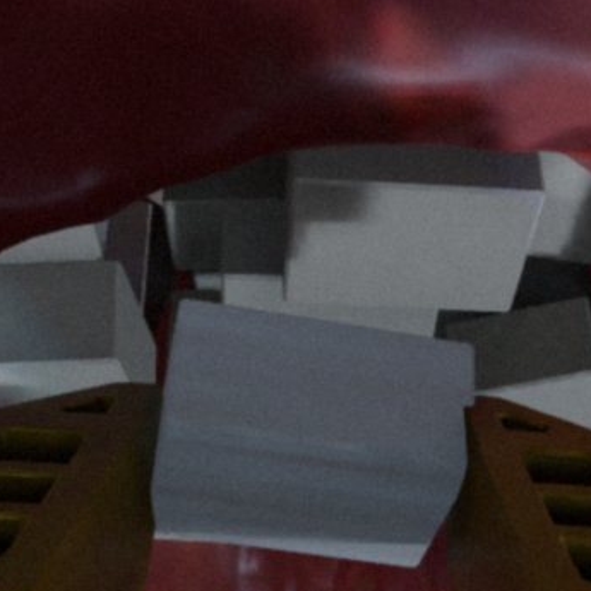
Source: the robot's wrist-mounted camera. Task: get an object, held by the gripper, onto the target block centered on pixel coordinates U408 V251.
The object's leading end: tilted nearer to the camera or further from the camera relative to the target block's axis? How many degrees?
Nearer, 1°

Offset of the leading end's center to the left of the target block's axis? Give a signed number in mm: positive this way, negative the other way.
14.0

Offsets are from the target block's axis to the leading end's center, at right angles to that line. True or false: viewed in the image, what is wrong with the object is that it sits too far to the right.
False

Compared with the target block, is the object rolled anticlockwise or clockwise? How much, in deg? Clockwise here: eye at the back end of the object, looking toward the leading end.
Clockwise, 7°

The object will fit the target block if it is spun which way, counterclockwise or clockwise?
counterclockwise

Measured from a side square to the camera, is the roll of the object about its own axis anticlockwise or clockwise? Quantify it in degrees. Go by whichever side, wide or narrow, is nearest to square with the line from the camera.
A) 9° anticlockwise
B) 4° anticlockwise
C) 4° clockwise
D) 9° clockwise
D

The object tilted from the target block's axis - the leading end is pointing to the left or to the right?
Right

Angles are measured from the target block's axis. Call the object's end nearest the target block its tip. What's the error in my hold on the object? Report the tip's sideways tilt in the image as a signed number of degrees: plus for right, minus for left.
3°

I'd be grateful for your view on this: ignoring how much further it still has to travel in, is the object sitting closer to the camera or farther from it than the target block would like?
closer

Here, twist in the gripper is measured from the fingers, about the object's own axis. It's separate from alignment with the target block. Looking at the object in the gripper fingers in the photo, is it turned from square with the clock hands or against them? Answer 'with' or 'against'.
with

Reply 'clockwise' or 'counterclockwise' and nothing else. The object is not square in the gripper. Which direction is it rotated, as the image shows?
clockwise

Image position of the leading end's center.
(309, 380)

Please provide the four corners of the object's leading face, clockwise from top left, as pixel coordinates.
(180, 294), (475, 341), (418, 454), (158, 416)

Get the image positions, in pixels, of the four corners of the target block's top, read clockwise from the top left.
(292, 179), (548, 193), (510, 315), (280, 304)

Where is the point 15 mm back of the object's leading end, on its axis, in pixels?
(302, 483)

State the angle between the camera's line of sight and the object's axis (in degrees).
56°

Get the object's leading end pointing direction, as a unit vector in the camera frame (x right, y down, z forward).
[0.04, -0.84, 0.55]

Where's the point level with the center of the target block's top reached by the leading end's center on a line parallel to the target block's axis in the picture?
(308, 194)
